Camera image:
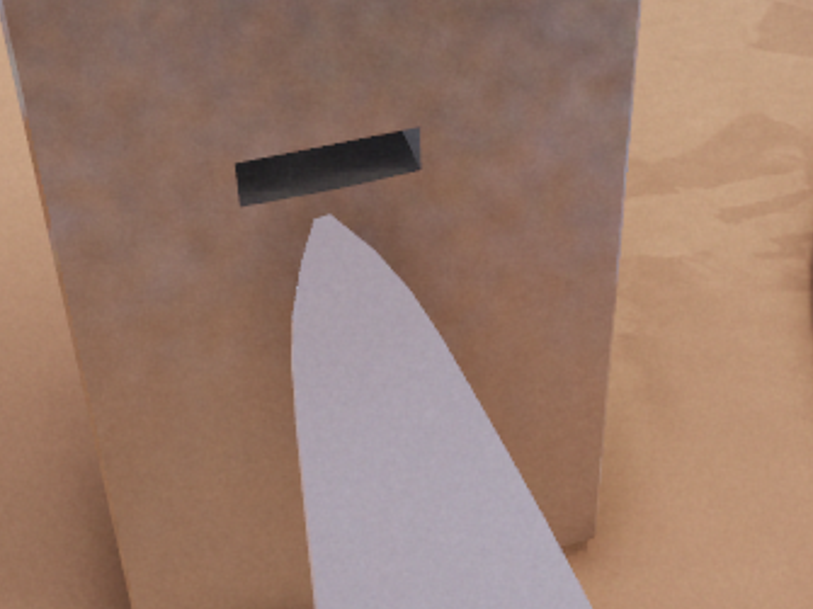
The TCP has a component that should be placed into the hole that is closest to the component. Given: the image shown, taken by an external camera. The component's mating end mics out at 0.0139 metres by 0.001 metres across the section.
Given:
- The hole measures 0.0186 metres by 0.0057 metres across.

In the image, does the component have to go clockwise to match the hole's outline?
No.
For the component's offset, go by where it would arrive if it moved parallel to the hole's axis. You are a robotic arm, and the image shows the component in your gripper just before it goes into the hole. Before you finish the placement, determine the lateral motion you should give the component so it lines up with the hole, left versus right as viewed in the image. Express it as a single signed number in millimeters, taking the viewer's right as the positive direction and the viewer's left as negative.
+2.3 mm
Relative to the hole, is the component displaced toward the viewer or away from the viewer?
Toward the viewer
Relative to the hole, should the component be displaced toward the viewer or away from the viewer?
Away from the viewer
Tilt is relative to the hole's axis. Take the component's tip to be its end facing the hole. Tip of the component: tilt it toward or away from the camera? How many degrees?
Away, 3°
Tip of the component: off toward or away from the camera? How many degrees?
Toward, 3°
